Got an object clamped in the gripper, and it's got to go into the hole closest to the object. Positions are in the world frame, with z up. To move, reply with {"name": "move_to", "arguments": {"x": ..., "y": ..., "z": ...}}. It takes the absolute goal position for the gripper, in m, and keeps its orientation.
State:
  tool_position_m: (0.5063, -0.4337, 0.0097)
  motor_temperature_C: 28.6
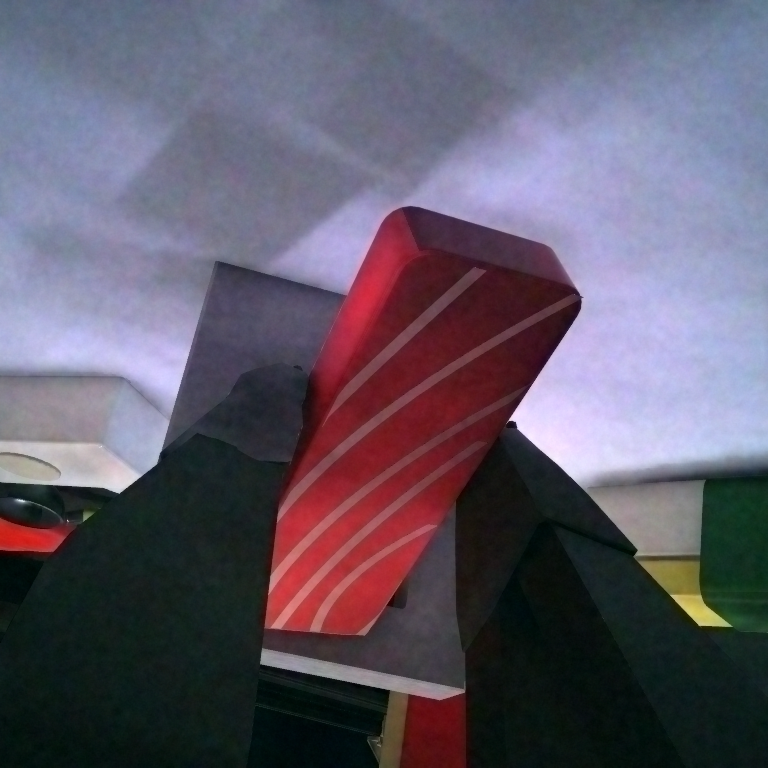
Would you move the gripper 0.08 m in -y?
{"name": "move_to", "arguments": {"x": 0.5063, "y": -0.5137, "z": 0.0097}}
